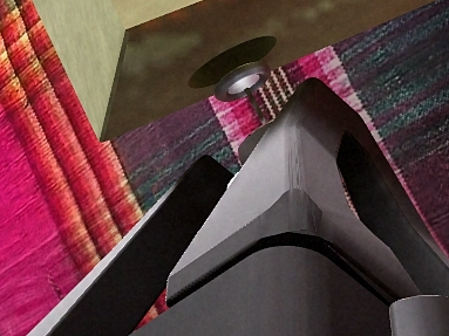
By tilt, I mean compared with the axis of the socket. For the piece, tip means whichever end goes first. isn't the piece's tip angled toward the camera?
no

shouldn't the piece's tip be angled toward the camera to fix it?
yes

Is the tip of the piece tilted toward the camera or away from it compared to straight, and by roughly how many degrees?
Away from the camera, 5.6°

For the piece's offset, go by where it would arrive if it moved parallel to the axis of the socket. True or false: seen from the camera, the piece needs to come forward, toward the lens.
True

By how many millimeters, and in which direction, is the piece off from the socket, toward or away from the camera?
8.1 mm away from the camera

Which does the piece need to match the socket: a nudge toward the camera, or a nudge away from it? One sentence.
It needs a nudge toward the camera.
